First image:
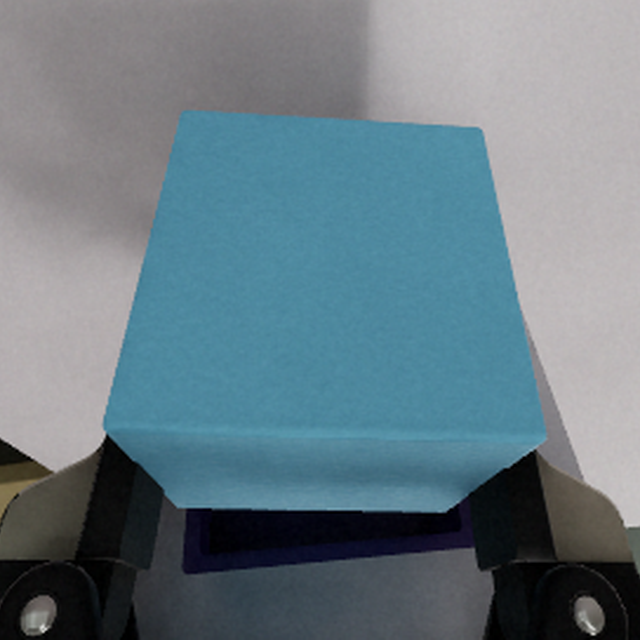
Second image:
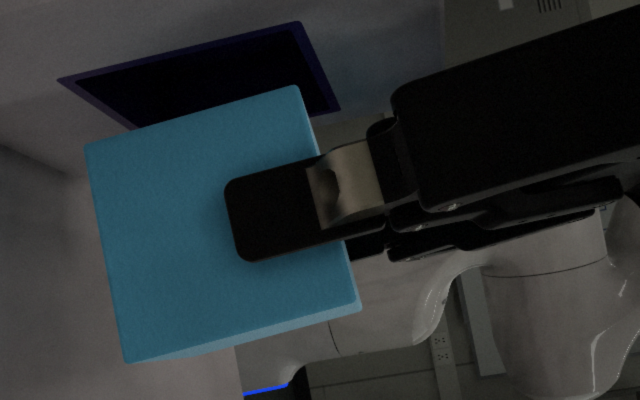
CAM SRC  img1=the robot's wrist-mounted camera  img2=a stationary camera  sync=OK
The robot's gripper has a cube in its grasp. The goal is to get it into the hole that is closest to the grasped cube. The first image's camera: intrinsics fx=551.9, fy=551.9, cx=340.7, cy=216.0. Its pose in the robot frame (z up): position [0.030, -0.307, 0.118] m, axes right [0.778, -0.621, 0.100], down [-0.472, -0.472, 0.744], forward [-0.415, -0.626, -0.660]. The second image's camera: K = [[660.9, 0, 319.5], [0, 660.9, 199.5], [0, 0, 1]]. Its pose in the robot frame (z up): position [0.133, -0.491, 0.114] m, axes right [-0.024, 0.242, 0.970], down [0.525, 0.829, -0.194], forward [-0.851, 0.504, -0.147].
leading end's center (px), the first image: [317, 375]
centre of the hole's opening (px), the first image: [324, 411]
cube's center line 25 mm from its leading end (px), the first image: [322, 333]
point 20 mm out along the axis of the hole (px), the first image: [331, 377]
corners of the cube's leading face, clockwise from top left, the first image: [213, 266], [424, 275], [448, 513], [174, 509]
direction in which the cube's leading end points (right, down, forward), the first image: [-0.08, 0.59, 0.80]
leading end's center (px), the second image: [215, 144]
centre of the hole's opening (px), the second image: [217, 97]
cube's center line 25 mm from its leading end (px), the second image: [233, 220]
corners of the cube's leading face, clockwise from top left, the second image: [80, 143], [296, 81], [318, 145], [154, 191]
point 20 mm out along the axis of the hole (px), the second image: [224, 157]
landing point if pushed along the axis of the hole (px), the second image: [210, 102]
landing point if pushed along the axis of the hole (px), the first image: [313, 399]

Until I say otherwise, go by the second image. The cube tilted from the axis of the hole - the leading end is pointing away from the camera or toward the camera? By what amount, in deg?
0.4° toward

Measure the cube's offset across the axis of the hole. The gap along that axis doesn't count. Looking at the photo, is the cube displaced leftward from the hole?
Yes

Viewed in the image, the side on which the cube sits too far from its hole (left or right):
Left

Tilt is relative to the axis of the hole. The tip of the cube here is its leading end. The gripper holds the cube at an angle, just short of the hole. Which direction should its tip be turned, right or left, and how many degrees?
Right, 5.9 degrees

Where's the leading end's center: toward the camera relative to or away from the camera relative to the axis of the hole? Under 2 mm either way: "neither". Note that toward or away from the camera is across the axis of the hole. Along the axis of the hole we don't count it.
away

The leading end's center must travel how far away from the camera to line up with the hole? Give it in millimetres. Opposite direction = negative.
-3.7

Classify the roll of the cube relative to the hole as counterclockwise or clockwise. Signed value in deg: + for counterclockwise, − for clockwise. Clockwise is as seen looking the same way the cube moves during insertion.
-5.3

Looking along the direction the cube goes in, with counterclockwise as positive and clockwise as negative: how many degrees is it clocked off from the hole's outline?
-5.3°
